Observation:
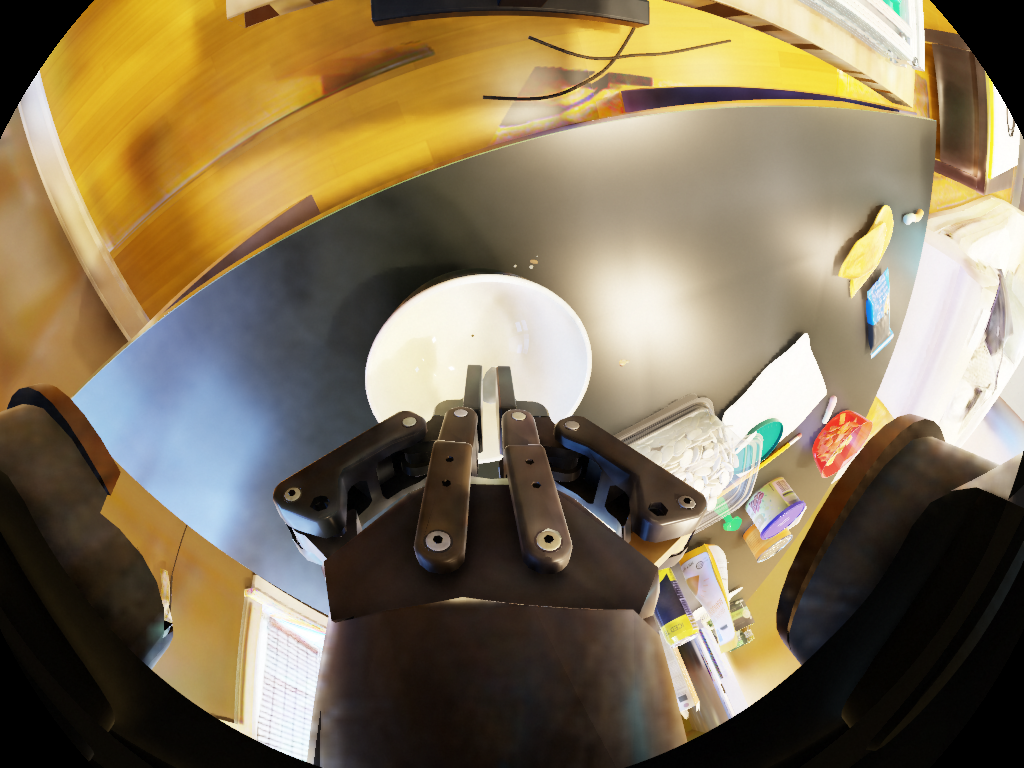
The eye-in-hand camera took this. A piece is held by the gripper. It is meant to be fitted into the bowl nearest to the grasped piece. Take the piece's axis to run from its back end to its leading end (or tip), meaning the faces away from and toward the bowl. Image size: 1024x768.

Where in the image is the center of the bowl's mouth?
[482, 386]

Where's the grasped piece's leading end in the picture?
[492, 383]

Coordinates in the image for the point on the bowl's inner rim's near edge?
[455, 286]

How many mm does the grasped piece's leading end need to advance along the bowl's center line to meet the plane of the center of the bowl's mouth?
8 mm

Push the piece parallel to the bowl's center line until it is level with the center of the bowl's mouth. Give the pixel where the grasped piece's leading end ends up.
[489, 373]

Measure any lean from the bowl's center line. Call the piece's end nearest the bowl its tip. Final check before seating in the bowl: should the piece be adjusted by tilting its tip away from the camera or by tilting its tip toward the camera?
It should be adjusted by tilting its tip 5° toward the camera.

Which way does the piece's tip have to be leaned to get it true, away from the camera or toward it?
Toward

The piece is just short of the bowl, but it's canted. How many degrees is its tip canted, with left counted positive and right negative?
-4°

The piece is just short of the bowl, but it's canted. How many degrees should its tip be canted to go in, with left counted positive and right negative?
+4°

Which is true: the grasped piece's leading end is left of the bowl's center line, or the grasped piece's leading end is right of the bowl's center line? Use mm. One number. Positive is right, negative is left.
+5

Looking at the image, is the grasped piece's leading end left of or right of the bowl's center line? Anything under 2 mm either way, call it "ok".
right

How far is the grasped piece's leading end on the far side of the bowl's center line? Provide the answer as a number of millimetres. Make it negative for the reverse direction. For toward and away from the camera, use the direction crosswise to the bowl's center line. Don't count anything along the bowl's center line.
-6

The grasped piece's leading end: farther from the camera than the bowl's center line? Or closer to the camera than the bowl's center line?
closer
